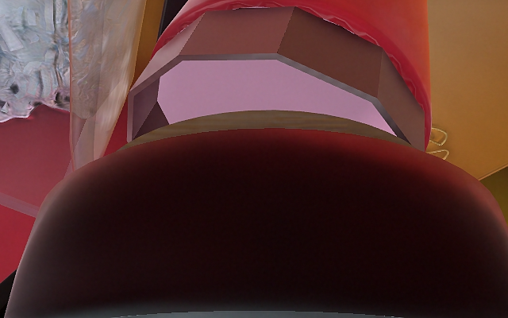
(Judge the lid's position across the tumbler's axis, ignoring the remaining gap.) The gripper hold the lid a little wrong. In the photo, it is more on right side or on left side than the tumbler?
Right side
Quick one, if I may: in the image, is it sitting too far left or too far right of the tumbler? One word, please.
right
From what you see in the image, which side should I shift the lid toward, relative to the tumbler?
The left
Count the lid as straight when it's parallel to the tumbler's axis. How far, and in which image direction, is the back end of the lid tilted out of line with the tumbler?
14° to the right
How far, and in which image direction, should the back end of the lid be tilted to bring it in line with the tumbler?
14° to the left
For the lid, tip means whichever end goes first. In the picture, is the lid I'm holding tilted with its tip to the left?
Yes
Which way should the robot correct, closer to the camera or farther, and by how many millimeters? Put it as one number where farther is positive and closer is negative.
+8.4 mm
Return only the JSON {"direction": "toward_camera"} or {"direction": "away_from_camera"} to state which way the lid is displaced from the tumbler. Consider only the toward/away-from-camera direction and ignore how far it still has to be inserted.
{"direction": "toward_camera"}
